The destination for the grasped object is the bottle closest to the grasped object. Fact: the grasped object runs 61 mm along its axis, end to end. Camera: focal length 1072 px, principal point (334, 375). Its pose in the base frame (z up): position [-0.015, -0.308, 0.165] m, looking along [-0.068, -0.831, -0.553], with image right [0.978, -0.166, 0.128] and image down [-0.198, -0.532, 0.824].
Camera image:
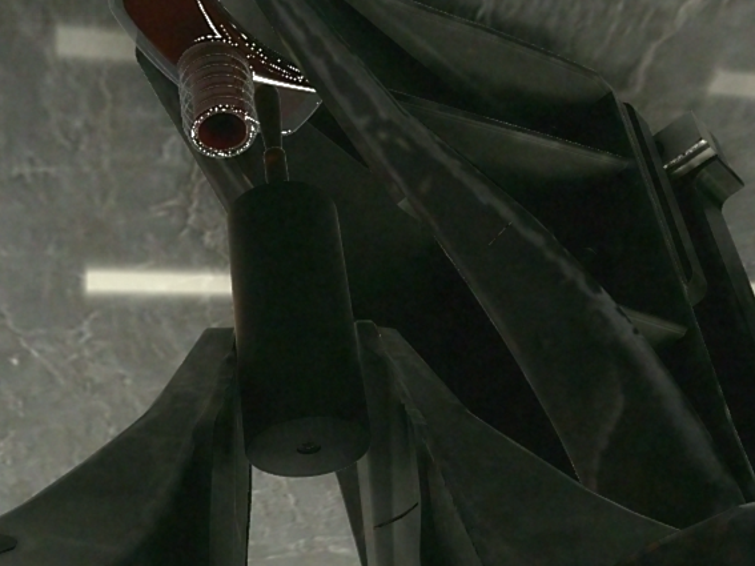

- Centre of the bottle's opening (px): (222, 131)
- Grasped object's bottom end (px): (265, 90)
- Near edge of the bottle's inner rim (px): (219, 113)
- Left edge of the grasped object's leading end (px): (252, 92)
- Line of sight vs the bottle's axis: 43 degrees

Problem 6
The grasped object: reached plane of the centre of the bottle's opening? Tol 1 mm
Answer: Yes
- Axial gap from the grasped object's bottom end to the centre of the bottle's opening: 0.4 mm
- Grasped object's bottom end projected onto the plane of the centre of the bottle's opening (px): (265, 89)

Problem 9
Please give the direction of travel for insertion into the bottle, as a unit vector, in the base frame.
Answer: [0.00, 0.00, -1.00]

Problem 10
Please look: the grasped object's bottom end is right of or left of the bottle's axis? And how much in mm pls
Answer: 7.2 mm right

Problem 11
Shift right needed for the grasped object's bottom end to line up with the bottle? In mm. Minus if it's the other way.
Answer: -7.2

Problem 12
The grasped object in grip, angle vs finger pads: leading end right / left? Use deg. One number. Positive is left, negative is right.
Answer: 4

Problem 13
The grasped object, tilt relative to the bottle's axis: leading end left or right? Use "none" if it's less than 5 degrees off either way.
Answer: none

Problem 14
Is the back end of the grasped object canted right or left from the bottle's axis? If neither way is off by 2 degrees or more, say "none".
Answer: none

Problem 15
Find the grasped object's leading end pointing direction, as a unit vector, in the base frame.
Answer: [0.02, 0.02, -1.00]

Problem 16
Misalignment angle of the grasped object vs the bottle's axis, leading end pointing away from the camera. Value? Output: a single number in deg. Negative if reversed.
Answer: -1

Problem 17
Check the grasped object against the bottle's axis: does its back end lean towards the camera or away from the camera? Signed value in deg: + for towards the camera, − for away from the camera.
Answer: -1

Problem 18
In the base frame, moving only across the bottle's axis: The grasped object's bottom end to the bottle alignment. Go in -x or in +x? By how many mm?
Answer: 8.3 mm -x

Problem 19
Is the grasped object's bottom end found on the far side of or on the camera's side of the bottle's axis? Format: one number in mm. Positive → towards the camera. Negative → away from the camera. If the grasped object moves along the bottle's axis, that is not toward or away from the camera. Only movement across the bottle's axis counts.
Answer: 7.5

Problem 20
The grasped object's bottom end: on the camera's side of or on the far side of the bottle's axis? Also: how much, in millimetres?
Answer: 7.5 mm to the camera's side
